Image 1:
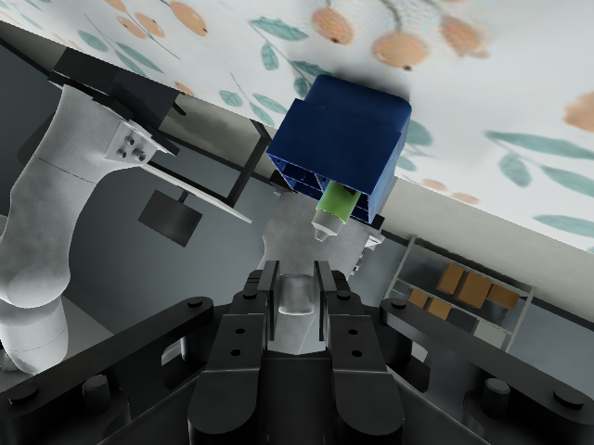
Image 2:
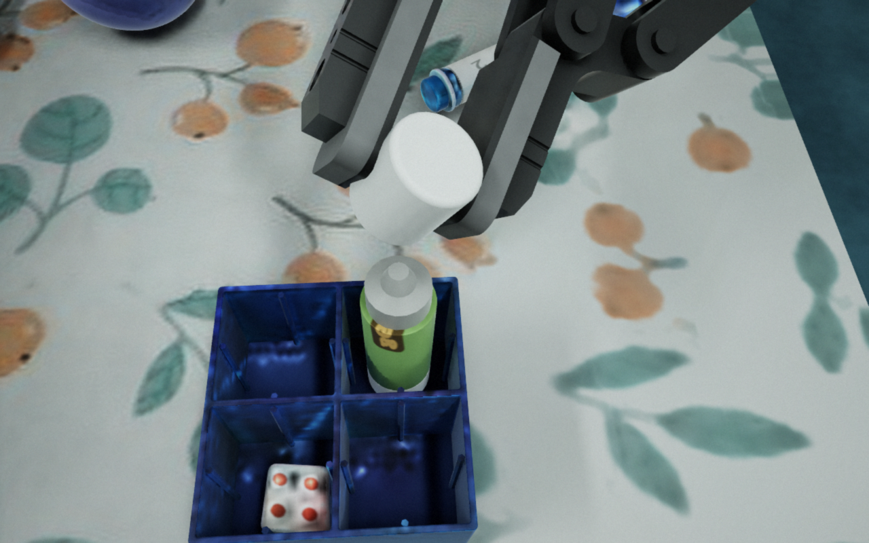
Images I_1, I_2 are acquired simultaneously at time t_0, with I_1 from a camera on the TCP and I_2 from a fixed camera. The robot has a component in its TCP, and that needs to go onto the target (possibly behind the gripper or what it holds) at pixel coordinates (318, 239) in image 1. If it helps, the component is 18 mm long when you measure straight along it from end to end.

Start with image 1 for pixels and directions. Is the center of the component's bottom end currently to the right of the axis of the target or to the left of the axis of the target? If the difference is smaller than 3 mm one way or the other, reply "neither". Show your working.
Leading end at x=296, y=275, target at x=318, y=239
Gap along the axis ≈ 21.4 mm
Pushed straight on, it lands at x=315, y=237
Its miss has a component of 3.3 px to the left
Scale that way ≈ 1.93 px/mm
Offset = 3.3 / 1.93 = 1.7 mm
=> neither
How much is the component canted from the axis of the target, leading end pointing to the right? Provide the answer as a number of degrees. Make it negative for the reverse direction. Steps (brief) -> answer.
Leading end at x=296, y=275
10 mm back along its center line: x=296, y=295
If it were straight, that would be at x=287, y=292
The difference has a component of 9.0 px to the right
At about 1.99 px/mm, that's 9.0 / 1.99 = 4.5 mm
Its tail end leans asin(4.5 / 10) = 27° that way, so its leading end points to the left
=> -27
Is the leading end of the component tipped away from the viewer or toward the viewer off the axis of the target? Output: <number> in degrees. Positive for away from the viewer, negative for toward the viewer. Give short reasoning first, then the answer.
If it were straight, the component would be seen about 93° from end-on
It's seen about 93° from end-on
Its tail end leans 93 - 93 = 0°
=> 0
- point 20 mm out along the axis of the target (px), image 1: x=301, y=273
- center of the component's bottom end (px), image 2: x=392, y=202
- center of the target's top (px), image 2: x=398, y=271
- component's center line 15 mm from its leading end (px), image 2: x=431, y=165
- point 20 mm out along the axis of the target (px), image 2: x=398, y=220
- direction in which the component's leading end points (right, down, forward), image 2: [-0.48, 0.33, 0.81]
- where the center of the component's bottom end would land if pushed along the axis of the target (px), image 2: x=393, y=258
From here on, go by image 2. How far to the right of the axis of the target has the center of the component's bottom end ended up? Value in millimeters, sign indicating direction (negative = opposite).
-1.1
